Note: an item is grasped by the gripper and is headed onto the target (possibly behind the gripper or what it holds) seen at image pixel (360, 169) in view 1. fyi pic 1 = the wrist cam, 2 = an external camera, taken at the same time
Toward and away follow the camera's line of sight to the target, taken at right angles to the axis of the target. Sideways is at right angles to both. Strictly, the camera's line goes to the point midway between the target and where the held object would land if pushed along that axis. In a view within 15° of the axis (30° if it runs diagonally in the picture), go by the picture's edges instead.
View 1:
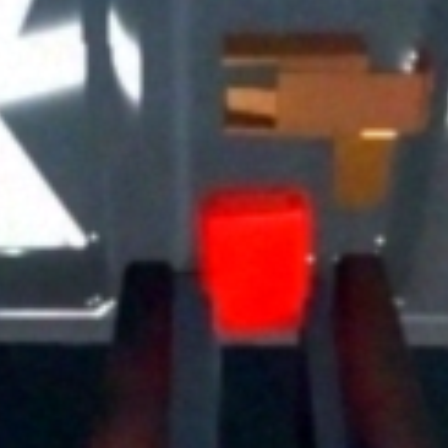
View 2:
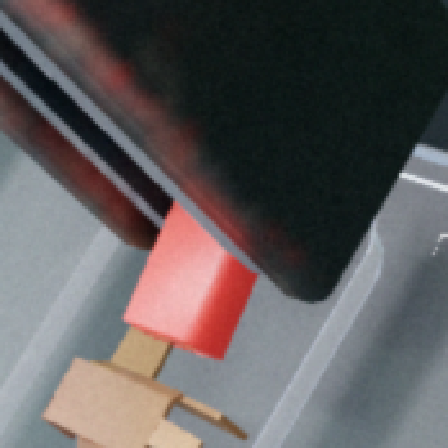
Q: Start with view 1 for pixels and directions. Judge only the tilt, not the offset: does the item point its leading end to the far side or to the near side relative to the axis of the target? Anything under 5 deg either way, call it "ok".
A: far side
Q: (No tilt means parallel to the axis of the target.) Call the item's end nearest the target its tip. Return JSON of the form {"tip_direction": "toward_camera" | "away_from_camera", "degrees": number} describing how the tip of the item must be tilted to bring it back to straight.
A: {"tip_direction": "toward_camera", "degrees": 7}
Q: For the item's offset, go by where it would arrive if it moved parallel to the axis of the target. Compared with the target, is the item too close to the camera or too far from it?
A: Too far
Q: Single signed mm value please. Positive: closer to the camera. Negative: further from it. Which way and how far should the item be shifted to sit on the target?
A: 2.6
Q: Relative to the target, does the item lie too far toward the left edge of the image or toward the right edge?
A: It lies too far toward the left edge.
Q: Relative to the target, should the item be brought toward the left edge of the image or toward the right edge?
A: It should be brought toward the right edge.
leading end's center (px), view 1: (254, 246)
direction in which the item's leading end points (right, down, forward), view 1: [-0.08, -0.53, 0.84]
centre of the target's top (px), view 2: (155, 326)
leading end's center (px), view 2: (221, 281)
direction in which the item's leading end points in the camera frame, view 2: [0.69, 0.45, 0.56]
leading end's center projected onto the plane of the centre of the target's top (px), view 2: (259, 314)
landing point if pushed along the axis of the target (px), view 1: (253, 206)
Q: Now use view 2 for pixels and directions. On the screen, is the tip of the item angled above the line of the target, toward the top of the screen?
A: Yes
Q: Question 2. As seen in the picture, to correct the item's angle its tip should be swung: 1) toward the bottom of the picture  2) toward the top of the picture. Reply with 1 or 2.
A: 1
